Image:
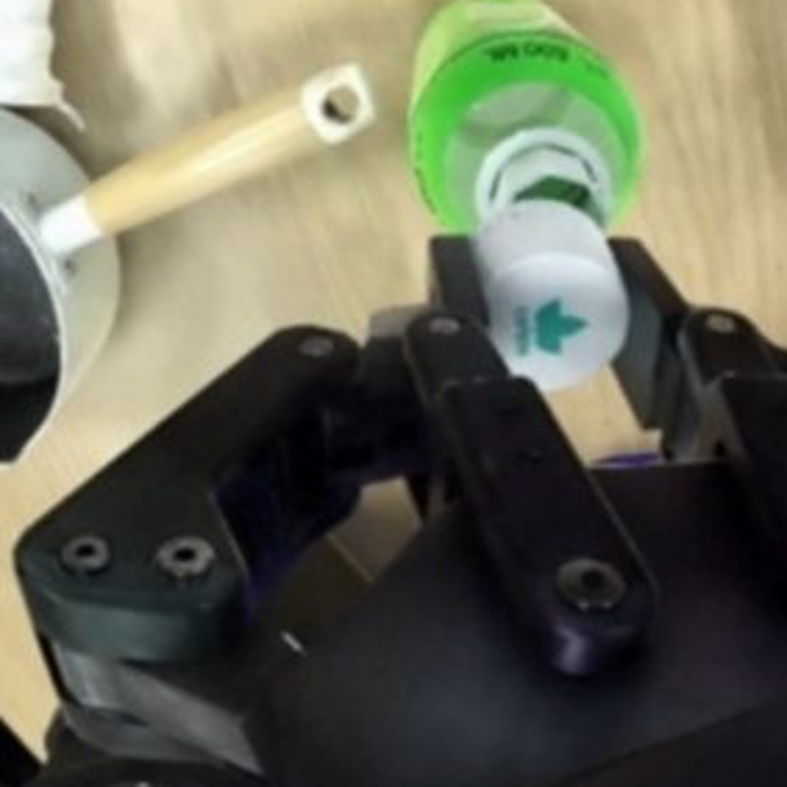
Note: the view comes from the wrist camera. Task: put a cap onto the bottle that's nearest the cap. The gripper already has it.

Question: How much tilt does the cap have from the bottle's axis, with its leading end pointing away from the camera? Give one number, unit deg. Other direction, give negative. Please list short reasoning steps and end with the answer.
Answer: If it were straight, the cap would be seen about 24° from end-on
It's seen about 32° from end-on
Its rear end leans 32 - 24 = 8° away from the camera, so its leading end points towards the camera
So: -8
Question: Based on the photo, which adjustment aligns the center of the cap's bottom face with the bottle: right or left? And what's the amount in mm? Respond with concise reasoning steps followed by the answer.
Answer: Leading end at [533, 267], bottle at [553, 223]
Gap along the axis ≈ 17.7 mm
Pushed straight on, it lands at [525, 234]
Its miss has a component of 30.0 px left
Scale that way ≈ 4.66 px/mm
Offset = 30.0 / 4.66 = 6.4 mm
So: Right, 6.4 mm
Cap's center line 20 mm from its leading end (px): [550, 325]
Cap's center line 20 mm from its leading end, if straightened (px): [544, 312]
